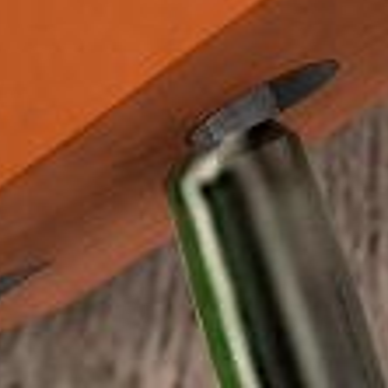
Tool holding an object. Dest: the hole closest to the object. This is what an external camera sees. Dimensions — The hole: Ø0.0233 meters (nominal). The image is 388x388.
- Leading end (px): (224, 136)
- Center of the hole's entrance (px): (264, 103)
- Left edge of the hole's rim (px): (191, 140)
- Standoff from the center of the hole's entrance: 3 mm
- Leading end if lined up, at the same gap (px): (274, 124)
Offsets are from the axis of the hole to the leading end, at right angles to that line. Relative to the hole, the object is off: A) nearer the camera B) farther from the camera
A
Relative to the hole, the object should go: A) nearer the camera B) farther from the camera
B
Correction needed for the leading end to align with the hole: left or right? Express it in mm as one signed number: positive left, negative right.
-7
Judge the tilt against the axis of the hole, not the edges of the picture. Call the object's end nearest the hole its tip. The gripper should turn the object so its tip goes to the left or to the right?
So the tip goes to the left.
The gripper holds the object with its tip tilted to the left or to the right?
The tip is tilted to the right.
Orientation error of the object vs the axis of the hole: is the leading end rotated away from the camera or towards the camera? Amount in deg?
Towards, 10.8°
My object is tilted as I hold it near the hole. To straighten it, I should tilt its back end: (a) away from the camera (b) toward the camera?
b
